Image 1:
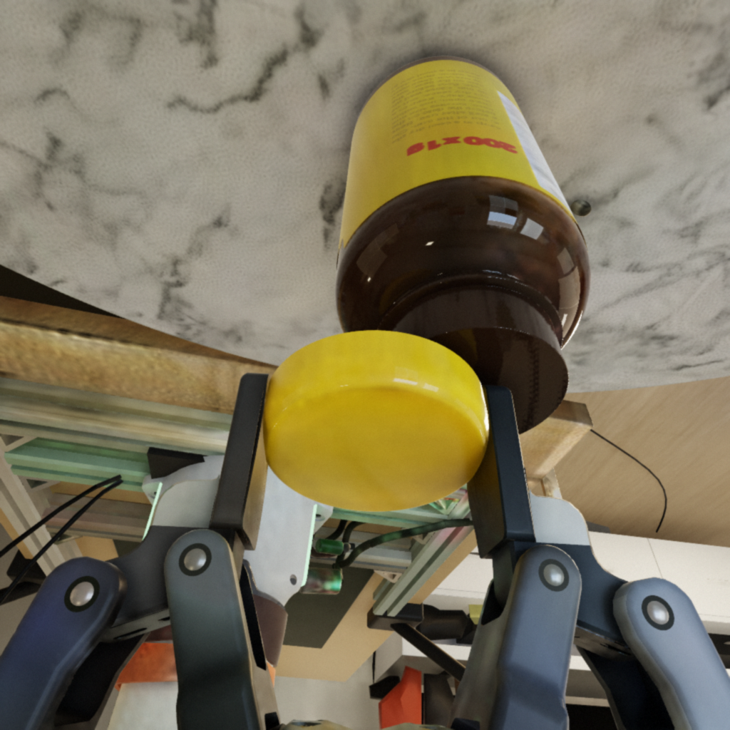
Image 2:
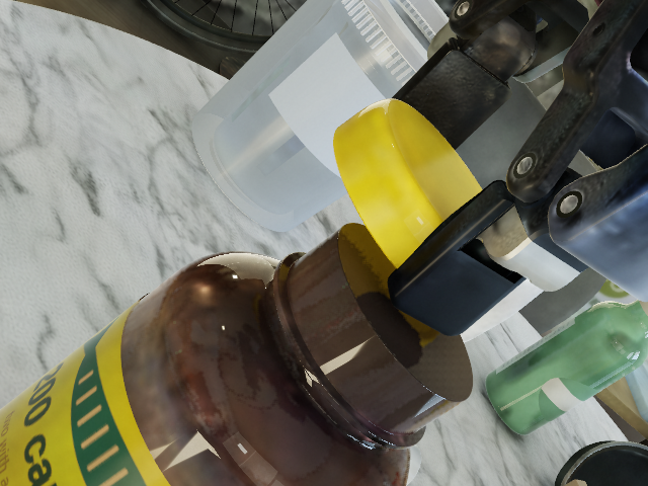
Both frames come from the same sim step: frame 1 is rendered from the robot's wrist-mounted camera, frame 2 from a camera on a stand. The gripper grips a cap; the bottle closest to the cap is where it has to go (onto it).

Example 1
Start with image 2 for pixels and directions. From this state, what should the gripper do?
Swing the cap's back end 2° toward the top of the picture, pivoting on its leading end. Move the cap 0.0177 m toward the bottom of the picture and 0.0192 m nearer to the camera. Then push it straight on.
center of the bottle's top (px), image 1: (472, 394)
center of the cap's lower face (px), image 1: (374, 411)
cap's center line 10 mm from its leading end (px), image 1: (374, 442)
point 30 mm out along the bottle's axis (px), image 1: (487, 498)
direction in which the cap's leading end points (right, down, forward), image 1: [0.02, -0.71, 0.71]
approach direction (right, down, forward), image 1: [0.03, -0.73, 0.68]
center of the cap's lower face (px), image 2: (404, 220)
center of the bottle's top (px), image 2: (407, 309)
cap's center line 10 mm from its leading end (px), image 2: (437, 198)
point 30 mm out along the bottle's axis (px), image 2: (512, 236)
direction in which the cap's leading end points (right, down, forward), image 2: [-0.77, 0.53, 0.36]
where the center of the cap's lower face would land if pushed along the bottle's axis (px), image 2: (386, 233)
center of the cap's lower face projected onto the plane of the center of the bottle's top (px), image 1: (374, 393)
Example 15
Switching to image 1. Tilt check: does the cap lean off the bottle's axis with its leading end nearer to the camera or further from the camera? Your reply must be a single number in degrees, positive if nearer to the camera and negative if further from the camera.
-2
